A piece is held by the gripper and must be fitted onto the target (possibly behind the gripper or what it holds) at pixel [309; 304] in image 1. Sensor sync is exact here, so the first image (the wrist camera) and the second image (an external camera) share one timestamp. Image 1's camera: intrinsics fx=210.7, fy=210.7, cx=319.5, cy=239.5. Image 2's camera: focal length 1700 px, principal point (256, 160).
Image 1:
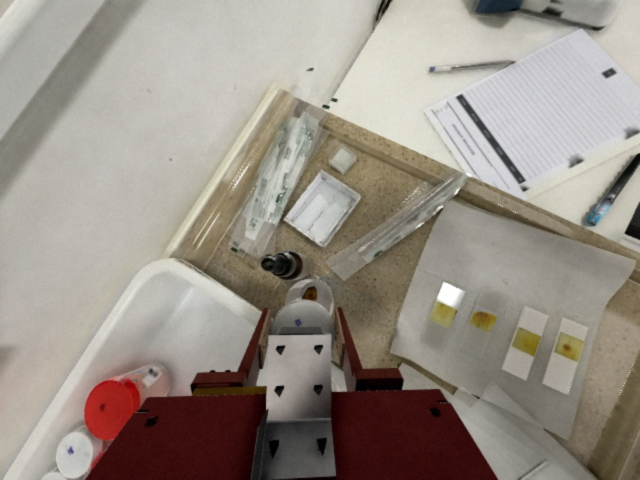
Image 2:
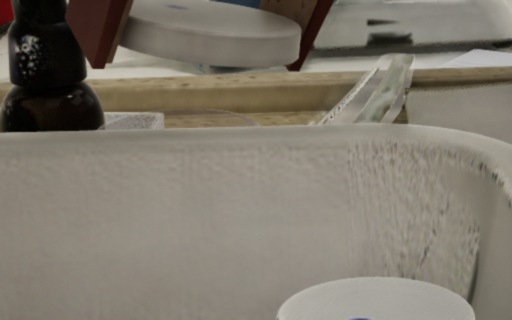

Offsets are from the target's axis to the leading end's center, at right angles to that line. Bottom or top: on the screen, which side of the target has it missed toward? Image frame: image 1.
bottom
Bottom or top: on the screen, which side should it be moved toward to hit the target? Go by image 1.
top
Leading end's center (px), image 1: (303, 331)
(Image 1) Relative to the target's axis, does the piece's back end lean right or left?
Right
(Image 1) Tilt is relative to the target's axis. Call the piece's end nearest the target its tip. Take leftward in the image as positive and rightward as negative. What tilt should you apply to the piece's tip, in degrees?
-10°
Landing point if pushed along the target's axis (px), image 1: (308, 323)
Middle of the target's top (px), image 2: (177, 131)
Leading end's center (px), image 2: (202, 45)
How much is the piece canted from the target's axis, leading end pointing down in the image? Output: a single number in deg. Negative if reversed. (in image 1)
-1
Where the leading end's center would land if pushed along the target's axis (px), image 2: (206, 147)
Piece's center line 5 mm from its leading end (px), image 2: (204, 28)
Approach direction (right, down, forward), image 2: [0.03, 0.95, 0.31]
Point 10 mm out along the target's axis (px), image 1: (307, 305)
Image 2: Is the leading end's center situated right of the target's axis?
Yes
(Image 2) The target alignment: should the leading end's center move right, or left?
Left
